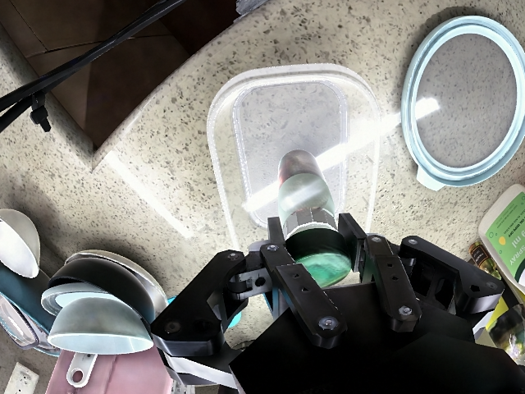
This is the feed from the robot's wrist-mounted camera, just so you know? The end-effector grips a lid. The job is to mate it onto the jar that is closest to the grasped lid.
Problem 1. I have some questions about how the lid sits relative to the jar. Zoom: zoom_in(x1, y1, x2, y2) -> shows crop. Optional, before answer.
zoom_in(230, 170, 340, 280)
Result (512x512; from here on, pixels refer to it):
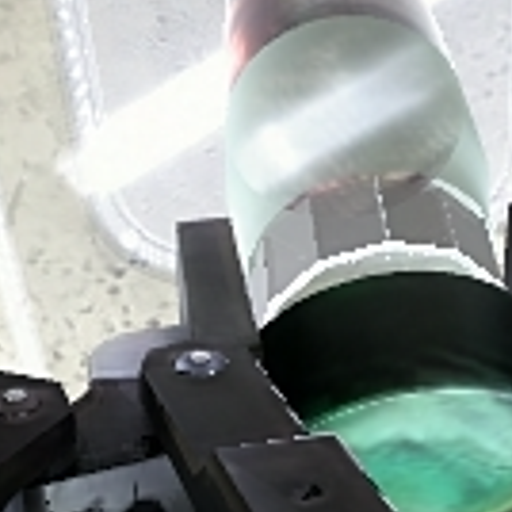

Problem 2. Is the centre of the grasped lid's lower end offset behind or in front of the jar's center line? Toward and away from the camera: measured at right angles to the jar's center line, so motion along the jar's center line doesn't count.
in front

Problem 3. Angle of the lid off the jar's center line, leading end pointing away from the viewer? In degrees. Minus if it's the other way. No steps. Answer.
-9

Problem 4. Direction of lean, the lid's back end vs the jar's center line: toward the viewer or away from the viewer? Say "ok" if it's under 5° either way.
away
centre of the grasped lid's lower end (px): [387, 373]
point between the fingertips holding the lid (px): [366, 268]
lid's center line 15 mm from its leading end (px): [406, 469]
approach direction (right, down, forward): [0.01, -0.55, 0.83]
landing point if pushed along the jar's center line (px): [379, 329]
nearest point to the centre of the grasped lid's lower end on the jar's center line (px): [394, 387]
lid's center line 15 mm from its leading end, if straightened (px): [402, 459]
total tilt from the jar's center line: 9°
